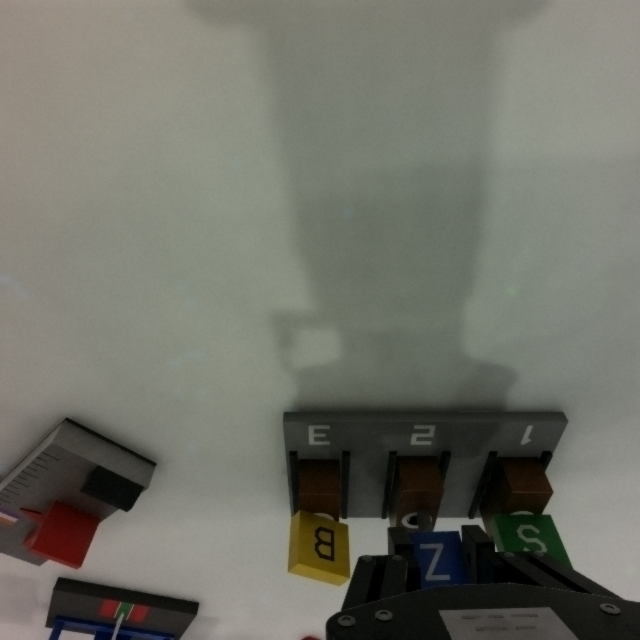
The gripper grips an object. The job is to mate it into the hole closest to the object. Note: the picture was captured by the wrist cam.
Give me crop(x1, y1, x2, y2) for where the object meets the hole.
crop(380, 470, 490, 580)
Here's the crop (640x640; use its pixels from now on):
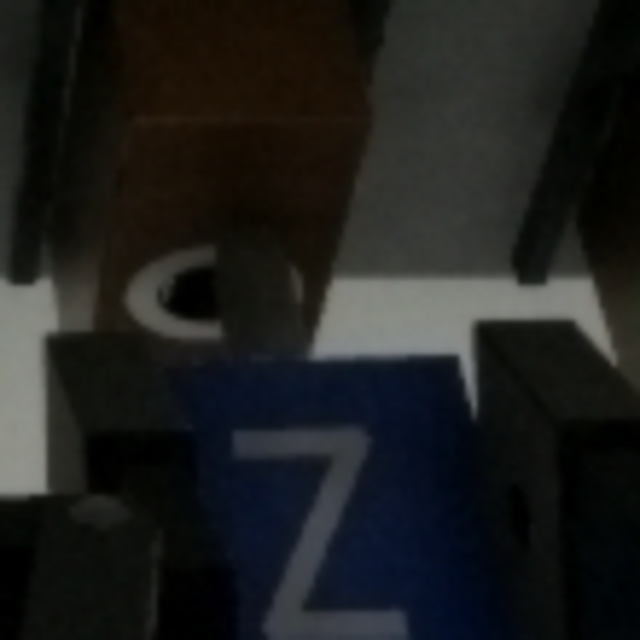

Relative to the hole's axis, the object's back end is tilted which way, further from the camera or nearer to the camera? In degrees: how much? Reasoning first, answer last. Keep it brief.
Leading end at (244, 238)
20 mm back along its center line: (298, 512)
If it were straight, that would be at (293, 502)
The difference has a component of 11.5 px further from the camera
At about 6.7 px/mm, that's 11.5 / 6.7 = 1.7 mm
Its back end leans asin(1.7 / 20) = 5° that way, so its leading end points nearer to the camera
Answer: further, 5°

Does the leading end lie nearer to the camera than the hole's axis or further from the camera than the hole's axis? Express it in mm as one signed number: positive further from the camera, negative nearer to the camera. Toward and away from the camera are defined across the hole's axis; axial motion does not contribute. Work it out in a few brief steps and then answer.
Leading end at (244, 238), hole at (214, 293)
Gap along the axis ≈ 0.9 mm
Pushed straight in, it lands at (242, 227)
Its miss has a component of 62.5 px nearer to the camera
Scale that way ≈ 6.8 px/mm
Offset = 62.5 / 6.8 = 9.2 mm
Answer: -9.2

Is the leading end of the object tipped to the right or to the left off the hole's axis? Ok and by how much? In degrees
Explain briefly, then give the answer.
Leading end at (244, 238)
20 mm back along its center line: (298, 512)
If it were straight, that would be at (293, 502)
The difference has a component of 3.3 px to the right
At about 14.21 px/mm, that's 3.3 / 14.21 = 0.2 mm
Its back end leans asin(0.2 / 20) = 1° that way, so its leading end points to the left
Answer: left, 1°

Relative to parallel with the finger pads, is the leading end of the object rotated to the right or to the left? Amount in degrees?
0°

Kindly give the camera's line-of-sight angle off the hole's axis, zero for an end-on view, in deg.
61°

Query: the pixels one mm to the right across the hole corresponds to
12.7

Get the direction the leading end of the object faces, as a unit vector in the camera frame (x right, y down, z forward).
[-0.02, -0.66, 0.75]

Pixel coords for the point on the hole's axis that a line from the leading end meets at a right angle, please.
(216, 304)
